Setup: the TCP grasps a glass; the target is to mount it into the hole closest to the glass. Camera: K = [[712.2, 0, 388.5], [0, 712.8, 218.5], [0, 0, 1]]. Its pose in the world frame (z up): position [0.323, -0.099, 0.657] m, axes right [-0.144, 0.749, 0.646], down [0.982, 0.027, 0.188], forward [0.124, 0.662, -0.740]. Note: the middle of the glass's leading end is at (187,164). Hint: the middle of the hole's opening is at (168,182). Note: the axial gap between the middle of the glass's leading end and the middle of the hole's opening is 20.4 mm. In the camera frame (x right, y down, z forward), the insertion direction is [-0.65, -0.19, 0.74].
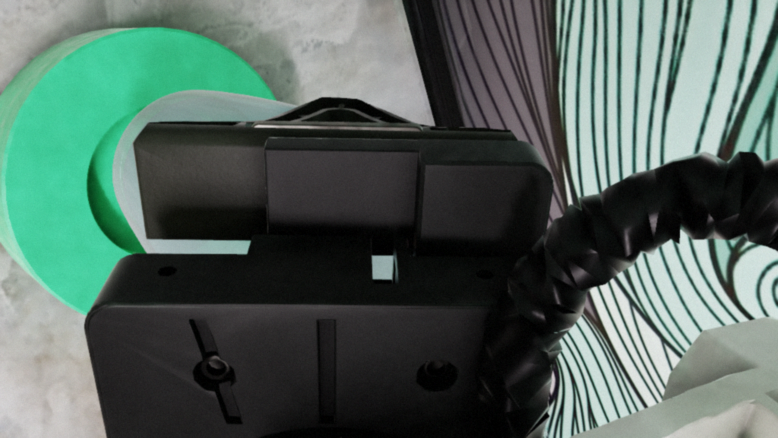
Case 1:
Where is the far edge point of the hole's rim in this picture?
(234,203)
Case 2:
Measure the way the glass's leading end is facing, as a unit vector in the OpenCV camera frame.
[-0.65, -0.35, 0.67]
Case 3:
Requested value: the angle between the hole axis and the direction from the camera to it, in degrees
25.1
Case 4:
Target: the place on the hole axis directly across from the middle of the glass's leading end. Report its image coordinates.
(191,190)
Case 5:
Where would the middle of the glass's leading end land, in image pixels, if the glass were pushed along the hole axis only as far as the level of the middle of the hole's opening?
(164,158)
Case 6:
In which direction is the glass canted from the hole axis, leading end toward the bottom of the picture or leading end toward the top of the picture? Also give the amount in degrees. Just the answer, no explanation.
8.9° up
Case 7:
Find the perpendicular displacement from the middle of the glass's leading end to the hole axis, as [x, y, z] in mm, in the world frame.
[9.5, 2.6, 0.0]
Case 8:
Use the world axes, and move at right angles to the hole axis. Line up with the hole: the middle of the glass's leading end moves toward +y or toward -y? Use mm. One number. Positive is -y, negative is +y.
-2.6
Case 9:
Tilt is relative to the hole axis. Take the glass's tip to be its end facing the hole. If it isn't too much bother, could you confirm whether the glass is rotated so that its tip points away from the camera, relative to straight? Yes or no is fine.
No
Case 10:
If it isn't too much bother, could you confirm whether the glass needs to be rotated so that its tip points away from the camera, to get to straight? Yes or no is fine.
Yes
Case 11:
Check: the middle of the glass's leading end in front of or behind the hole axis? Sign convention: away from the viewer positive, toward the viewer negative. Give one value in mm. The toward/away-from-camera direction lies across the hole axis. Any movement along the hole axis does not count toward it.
-4.7
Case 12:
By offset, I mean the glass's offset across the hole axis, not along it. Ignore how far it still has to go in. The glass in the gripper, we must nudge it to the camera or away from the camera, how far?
Away from the camera, 4.7 mm.
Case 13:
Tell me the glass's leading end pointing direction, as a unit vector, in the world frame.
[-0.17, -0.05, -0.98]
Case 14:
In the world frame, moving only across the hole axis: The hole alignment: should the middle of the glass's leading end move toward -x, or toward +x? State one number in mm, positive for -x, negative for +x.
-9.5
